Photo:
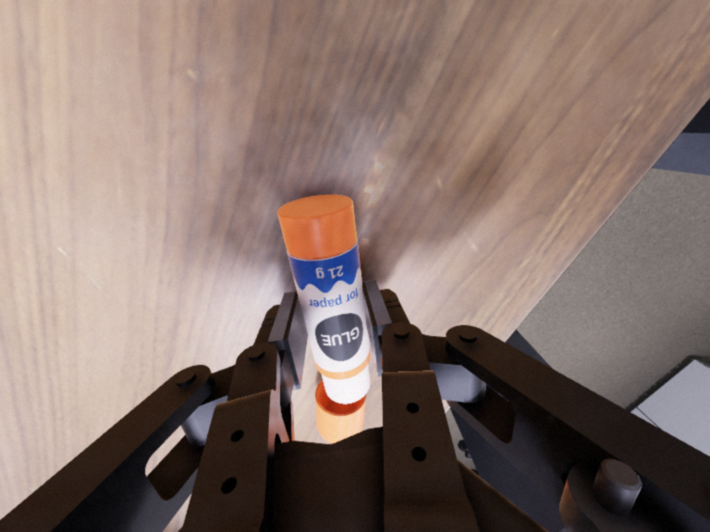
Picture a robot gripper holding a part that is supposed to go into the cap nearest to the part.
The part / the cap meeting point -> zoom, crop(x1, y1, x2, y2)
crop(230, 230, 440, 440)
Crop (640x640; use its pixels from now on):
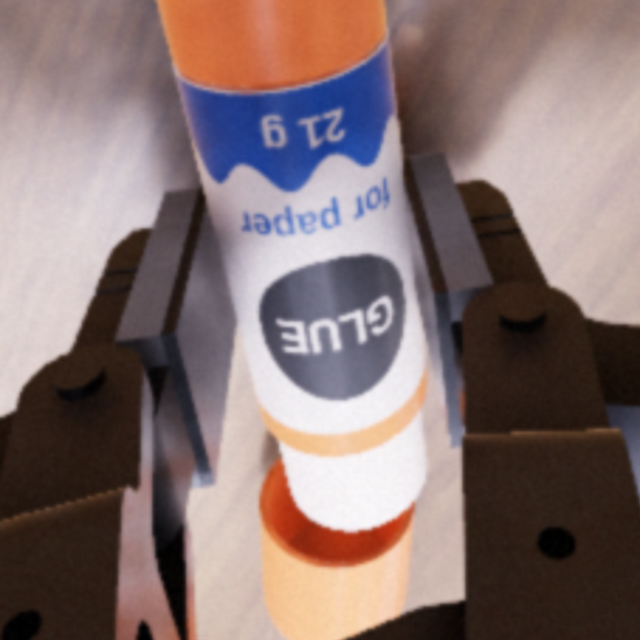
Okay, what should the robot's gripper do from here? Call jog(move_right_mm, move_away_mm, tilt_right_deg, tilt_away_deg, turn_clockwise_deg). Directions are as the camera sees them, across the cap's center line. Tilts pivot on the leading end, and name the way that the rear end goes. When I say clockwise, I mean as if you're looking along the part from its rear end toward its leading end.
jog(-3.5, -0.8, 8, 3, 0)
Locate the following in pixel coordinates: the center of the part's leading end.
(357, 467)
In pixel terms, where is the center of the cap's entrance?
(337, 496)
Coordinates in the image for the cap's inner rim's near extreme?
(334, 561)
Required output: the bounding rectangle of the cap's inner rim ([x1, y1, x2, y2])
[267, 442, 406, 559]
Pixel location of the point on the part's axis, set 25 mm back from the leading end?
(339, 365)
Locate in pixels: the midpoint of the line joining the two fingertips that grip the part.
(315, 249)
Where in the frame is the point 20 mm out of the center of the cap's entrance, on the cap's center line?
(339, 414)
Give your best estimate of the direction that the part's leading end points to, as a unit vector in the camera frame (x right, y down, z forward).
[0.11, 0.87, 0.49]
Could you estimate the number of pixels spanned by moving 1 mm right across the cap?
5.6
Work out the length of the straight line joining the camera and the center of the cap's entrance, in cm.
16.8 cm
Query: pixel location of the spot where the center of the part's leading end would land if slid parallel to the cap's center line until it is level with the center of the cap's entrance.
(356, 493)
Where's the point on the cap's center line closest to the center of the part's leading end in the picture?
(338, 470)
